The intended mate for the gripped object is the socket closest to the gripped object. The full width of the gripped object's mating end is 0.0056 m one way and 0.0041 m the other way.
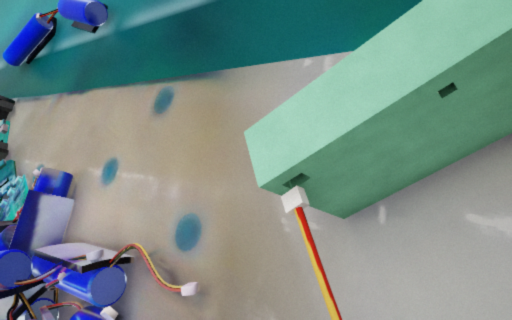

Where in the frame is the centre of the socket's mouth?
[296, 181]
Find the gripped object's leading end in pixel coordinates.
[292, 192]
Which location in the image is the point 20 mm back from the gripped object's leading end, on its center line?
[312, 263]
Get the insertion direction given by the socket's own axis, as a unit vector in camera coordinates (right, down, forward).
[-0.22, -0.82, 0.53]
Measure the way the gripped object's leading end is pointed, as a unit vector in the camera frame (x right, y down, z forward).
[-0.17, -0.76, 0.63]
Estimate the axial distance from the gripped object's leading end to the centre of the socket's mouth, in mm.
1 mm
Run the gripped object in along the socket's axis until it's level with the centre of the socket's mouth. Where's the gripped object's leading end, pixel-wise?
[291, 187]
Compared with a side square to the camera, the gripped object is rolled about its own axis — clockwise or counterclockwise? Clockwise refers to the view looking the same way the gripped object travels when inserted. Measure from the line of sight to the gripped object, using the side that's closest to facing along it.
Counterclockwise
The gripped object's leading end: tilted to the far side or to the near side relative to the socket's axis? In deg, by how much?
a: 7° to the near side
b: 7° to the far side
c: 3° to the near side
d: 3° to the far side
b
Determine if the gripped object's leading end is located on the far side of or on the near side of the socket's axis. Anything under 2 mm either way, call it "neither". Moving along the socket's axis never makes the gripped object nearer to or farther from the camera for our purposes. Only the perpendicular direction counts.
Far side
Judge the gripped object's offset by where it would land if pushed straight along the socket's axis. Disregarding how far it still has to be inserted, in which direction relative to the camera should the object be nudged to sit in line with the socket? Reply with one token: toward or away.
toward
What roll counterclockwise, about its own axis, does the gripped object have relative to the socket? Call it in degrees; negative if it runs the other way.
3
